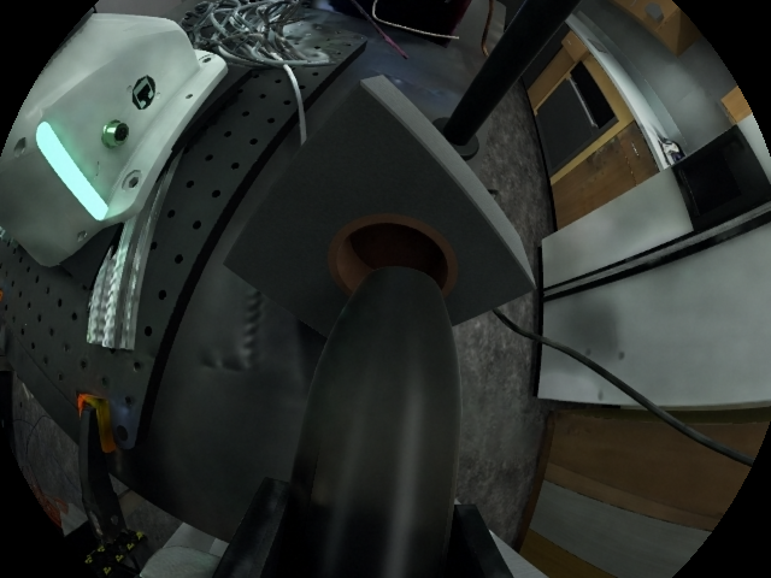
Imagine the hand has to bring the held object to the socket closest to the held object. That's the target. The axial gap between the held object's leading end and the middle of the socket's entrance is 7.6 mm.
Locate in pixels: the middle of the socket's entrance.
[391, 271]
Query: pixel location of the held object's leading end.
[400, 288]
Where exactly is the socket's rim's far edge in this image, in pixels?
[385, 306]
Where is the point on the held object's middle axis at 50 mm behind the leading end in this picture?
[376, 457]
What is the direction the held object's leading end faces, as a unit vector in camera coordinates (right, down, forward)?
[0.14, -0.81, 0.56]
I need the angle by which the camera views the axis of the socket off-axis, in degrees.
43 deg
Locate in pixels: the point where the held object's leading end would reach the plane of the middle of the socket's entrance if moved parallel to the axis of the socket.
[403, 272]
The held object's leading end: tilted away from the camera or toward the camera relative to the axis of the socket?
Toward
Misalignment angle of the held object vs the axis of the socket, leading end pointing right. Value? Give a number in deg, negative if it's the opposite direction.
-2
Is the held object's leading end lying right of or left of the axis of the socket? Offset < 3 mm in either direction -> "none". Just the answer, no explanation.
Right
